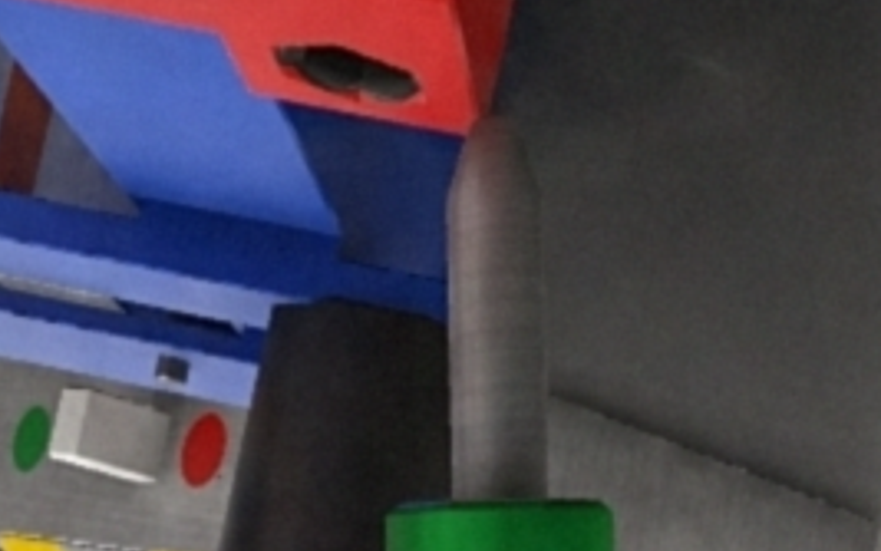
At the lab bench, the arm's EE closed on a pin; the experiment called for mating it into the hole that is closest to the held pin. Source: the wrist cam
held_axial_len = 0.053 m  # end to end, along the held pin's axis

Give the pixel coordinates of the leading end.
[493, 119]

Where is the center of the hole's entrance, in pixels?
[348, 75]

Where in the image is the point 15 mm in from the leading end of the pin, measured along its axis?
[498, 360]

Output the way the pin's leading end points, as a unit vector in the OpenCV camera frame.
[-0.02, -1.00, -0.03]

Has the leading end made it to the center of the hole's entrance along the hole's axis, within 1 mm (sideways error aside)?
Yes

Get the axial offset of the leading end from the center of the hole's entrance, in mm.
0.7 mm

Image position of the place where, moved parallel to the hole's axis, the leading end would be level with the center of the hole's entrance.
[495, 108]

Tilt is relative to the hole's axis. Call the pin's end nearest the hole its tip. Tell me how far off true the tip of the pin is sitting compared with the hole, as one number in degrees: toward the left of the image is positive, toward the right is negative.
13.8°

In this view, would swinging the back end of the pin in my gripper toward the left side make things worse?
No
